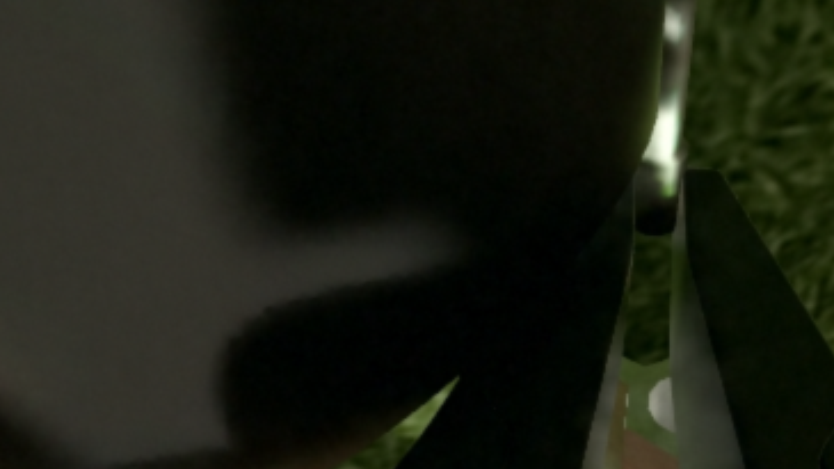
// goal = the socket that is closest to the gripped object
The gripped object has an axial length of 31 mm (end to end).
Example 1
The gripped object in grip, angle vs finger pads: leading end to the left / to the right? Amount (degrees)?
Right, 1.3 degrees

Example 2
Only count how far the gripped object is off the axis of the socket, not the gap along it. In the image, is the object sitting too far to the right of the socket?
No

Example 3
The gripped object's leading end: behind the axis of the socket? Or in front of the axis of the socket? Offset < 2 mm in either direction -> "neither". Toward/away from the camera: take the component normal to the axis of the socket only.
Behind

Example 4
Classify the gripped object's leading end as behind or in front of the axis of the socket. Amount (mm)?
Behind, 3.0 mm
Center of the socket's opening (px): x=683, y=403
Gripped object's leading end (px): x=654, y=215
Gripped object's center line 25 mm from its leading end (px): x=670, y=30
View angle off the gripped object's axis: 43.7 degrees
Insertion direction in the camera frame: [-0.03, 0.76, 0.65]
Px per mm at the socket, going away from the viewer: 6.8
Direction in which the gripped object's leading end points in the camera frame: [-0.04, 0.75, 0.67]
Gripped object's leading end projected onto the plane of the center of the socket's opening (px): x=642, y=379
